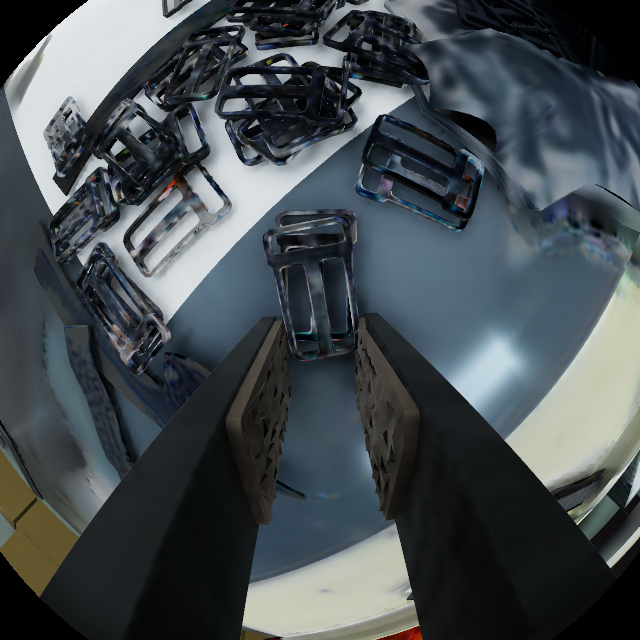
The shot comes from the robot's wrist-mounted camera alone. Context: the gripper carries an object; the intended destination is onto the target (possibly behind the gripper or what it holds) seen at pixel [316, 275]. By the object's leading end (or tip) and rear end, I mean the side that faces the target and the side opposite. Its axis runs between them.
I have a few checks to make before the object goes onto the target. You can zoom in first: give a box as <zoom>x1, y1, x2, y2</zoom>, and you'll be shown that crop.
<zoom>130, 90, 440, 400</zoom>
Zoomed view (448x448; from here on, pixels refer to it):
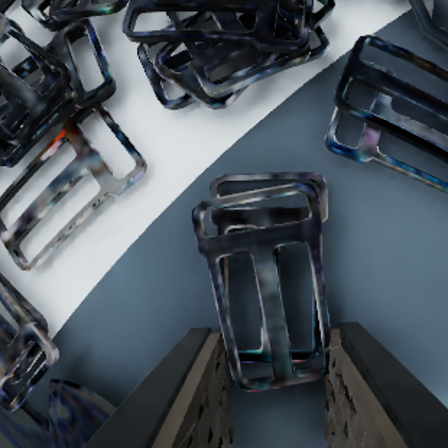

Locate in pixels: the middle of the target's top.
(269, 268)

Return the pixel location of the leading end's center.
(270, 290)

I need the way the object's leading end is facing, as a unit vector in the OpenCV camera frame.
[-0.01, -0.28, 0.96]

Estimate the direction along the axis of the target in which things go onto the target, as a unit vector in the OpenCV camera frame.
[-0.02, -0.19, 0.98]

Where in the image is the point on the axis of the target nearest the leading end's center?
(270, 268)

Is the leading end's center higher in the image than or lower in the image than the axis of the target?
Lower

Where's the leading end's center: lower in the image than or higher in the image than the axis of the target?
Lower

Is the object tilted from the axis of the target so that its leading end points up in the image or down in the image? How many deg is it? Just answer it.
5° up
